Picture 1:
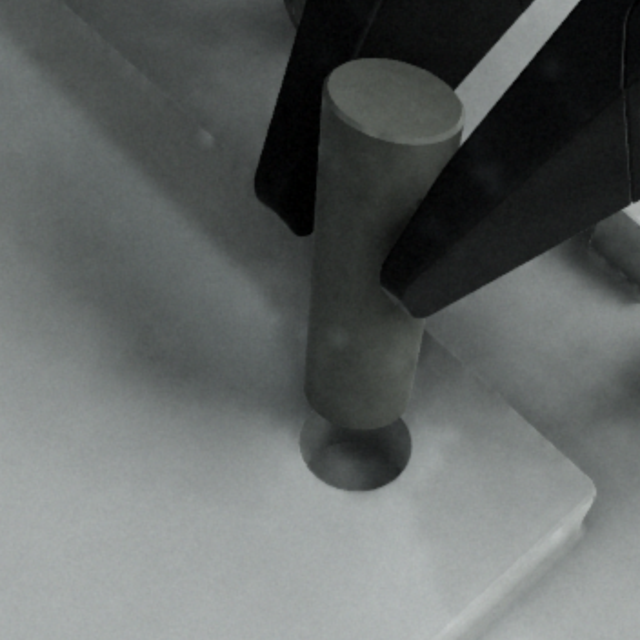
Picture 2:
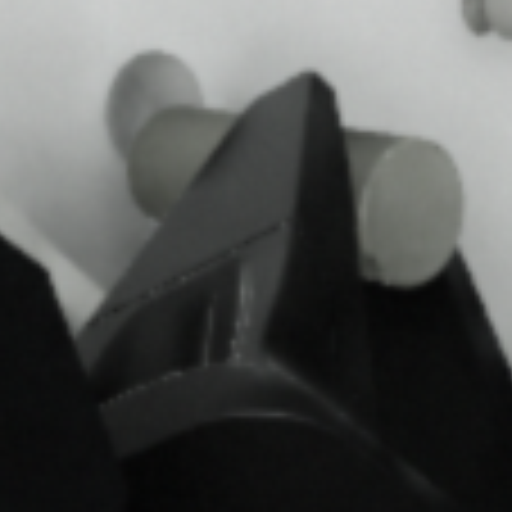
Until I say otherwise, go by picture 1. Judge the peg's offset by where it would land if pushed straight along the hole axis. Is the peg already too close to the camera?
No
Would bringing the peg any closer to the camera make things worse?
No
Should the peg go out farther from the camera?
No
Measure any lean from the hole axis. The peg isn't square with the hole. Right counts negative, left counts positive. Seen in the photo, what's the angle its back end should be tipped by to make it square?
3°
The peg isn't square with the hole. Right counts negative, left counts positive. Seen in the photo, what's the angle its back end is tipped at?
-3°
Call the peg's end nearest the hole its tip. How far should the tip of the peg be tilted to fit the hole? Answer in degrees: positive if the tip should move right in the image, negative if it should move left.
+3°
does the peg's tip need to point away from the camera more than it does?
yes
